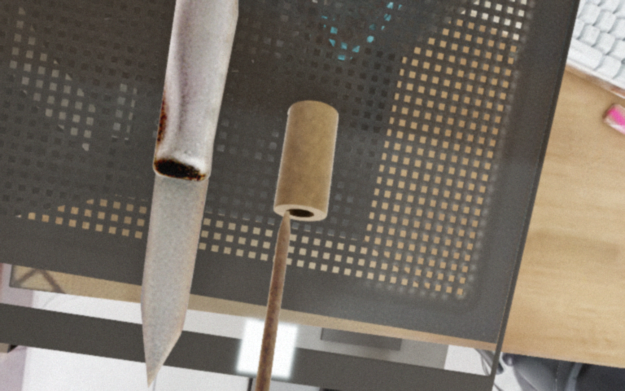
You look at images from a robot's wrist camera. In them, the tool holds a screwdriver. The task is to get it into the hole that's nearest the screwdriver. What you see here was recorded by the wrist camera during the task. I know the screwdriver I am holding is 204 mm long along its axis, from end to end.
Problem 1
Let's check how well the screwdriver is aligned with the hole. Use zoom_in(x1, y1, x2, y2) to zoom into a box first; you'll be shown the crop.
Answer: zoom_in(250, 170, 370, 290)
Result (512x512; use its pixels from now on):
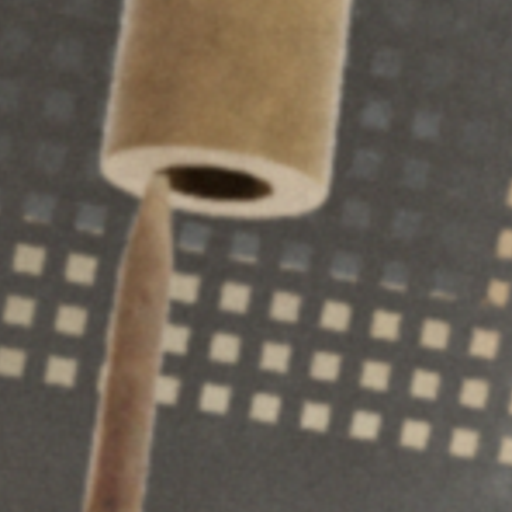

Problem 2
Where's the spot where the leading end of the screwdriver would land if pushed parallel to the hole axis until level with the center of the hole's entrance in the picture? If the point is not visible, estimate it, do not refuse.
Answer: [163, 152]

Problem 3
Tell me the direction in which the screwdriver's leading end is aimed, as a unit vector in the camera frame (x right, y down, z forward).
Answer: [0.11, -0.89, 0.44]

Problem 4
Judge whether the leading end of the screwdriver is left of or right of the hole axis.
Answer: Left

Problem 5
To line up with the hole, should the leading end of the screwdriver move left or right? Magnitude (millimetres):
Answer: Right, 4.4 mm

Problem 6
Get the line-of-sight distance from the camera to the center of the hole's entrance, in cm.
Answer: 15.7 cm

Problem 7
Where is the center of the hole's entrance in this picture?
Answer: [213, 183]

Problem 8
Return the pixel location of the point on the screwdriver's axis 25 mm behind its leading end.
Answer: [113, 488]

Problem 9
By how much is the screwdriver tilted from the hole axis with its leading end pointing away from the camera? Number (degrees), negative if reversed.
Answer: 7

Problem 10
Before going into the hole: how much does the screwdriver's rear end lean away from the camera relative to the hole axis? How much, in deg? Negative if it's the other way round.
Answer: -7

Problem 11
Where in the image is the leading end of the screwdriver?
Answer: [159, 177]

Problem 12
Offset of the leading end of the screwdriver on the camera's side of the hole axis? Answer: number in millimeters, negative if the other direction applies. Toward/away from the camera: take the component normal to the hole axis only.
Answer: 6.6

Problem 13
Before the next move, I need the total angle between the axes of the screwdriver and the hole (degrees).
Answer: 7°
